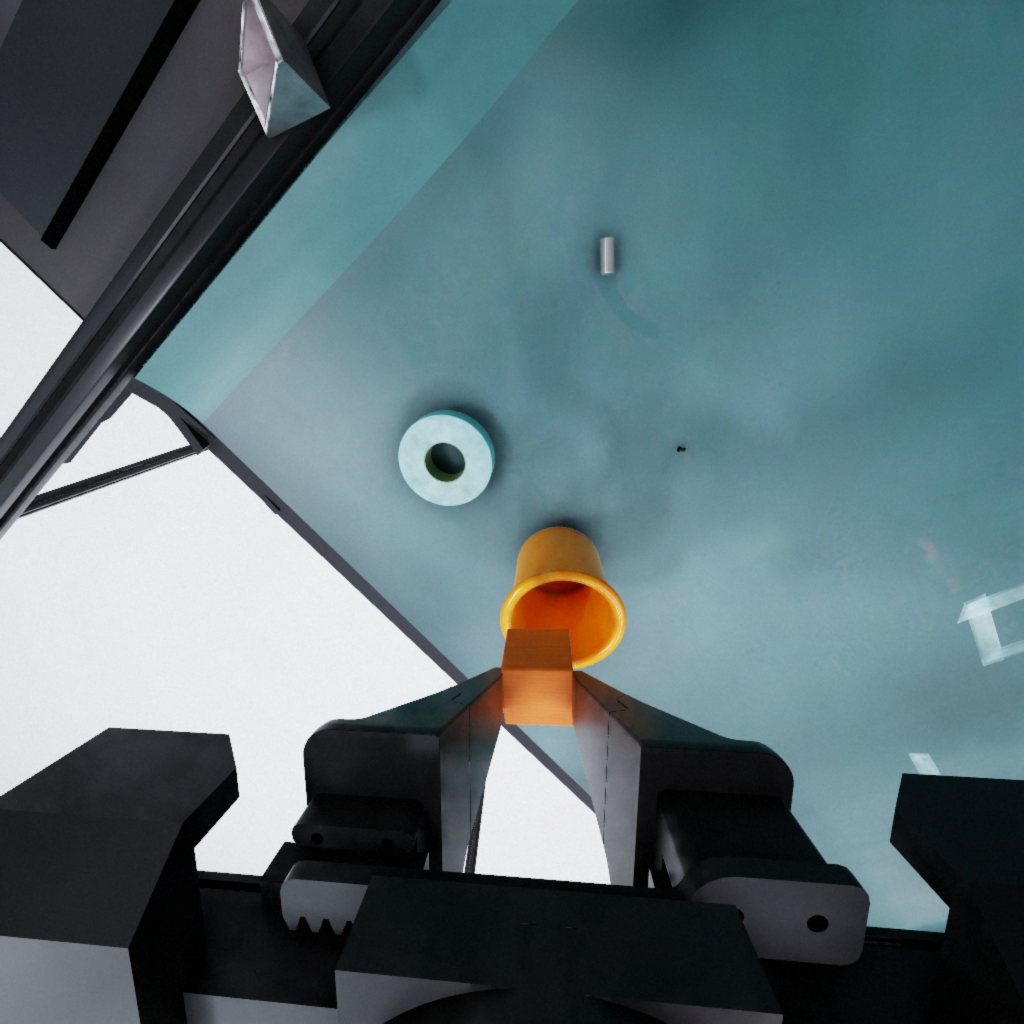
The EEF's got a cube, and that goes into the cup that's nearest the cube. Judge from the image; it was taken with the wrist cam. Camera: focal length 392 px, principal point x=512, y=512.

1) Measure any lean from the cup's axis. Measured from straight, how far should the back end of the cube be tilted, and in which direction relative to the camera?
8°, away from the camera
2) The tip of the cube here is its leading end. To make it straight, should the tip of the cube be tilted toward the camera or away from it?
The tip should be tilted 8° toward the camera.
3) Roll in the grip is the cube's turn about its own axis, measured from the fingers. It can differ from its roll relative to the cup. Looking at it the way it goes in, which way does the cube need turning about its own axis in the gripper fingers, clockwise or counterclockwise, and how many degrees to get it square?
3° clockwise
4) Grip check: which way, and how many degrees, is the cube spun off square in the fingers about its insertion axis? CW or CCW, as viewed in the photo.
CCW 3°
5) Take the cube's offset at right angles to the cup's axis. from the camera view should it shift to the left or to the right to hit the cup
to the right
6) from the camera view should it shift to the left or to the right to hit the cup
to the right
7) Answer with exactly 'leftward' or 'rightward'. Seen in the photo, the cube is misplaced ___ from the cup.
leftward
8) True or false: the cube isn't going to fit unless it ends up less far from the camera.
False
